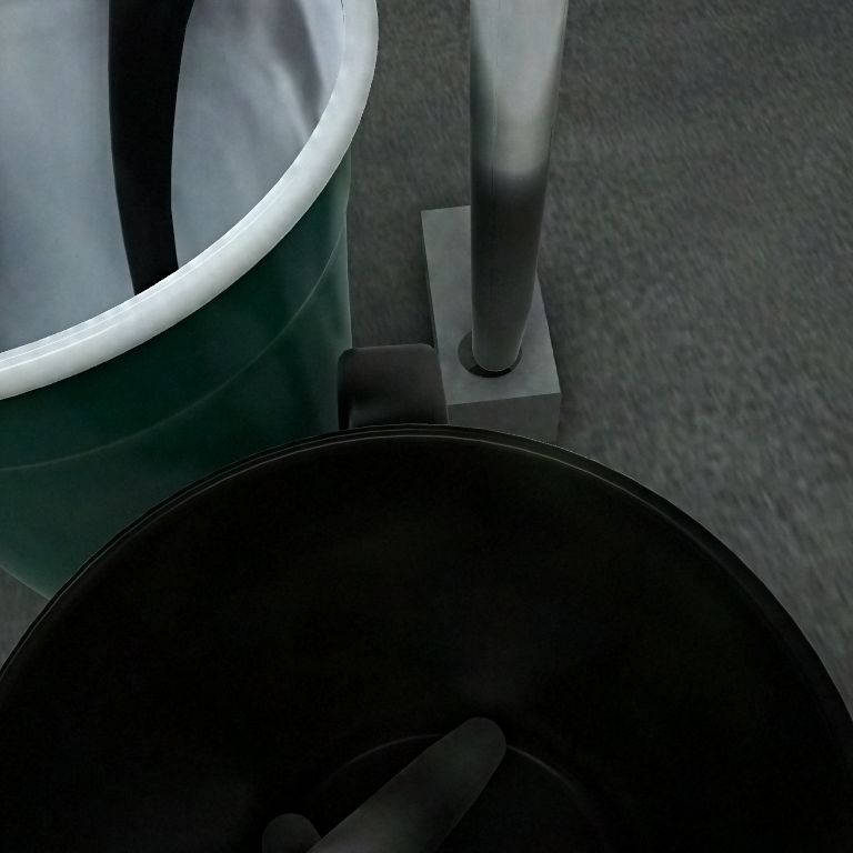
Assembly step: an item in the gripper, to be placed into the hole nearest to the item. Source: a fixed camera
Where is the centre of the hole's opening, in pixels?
(489, 351)

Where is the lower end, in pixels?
(494, 354)

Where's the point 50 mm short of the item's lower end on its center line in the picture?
(512, 209)

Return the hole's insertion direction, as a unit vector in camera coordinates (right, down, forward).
[0.05, 0.50, 0.86]

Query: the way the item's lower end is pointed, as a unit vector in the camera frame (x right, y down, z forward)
[0.01, 0.41, 0.91]

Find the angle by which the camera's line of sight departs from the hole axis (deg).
34°

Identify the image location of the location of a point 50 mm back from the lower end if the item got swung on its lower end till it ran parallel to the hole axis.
(497, 184)

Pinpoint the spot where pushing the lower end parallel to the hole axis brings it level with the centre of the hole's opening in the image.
(494, 361)

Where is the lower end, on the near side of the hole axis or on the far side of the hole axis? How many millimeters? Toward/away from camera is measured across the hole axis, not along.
near side, 2.5 mm

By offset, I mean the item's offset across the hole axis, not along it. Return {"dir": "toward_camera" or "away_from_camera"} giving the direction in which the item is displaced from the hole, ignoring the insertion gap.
{"dir": "toward_camera"}

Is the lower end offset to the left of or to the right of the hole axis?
right

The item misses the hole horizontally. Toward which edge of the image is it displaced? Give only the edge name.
right

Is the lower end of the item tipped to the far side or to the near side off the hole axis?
far side

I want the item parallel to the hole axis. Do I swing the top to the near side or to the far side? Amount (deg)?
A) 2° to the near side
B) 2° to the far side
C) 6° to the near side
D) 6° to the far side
D

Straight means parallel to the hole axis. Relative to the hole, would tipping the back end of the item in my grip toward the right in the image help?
No
